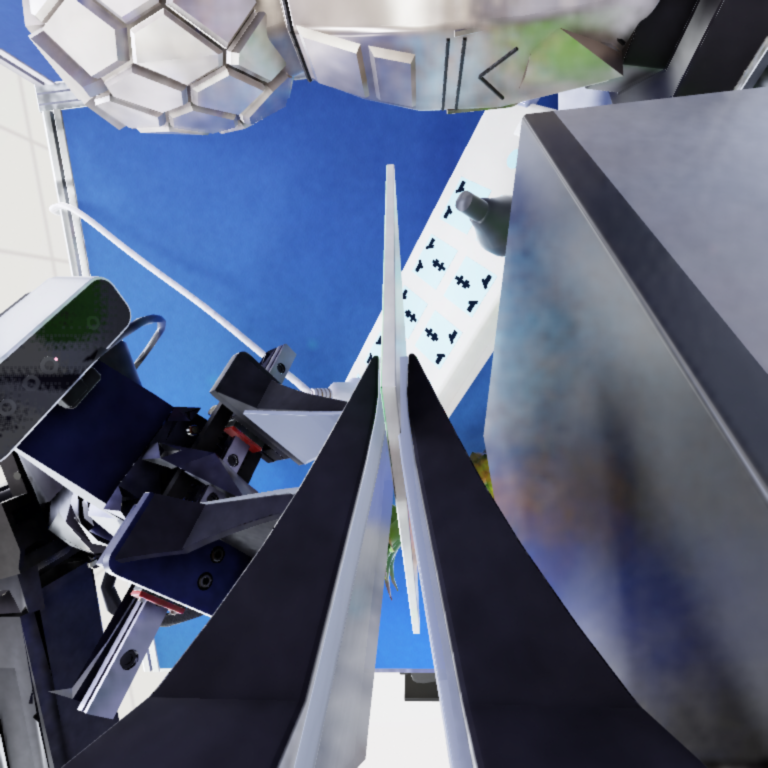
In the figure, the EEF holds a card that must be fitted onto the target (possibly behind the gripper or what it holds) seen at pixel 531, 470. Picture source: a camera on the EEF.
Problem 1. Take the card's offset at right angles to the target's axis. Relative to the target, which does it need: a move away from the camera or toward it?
toward

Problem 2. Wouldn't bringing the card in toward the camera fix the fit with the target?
Yes

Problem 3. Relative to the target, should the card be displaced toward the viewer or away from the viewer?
Toward the viewer

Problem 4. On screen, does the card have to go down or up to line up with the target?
Down

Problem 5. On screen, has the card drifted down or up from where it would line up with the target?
Up
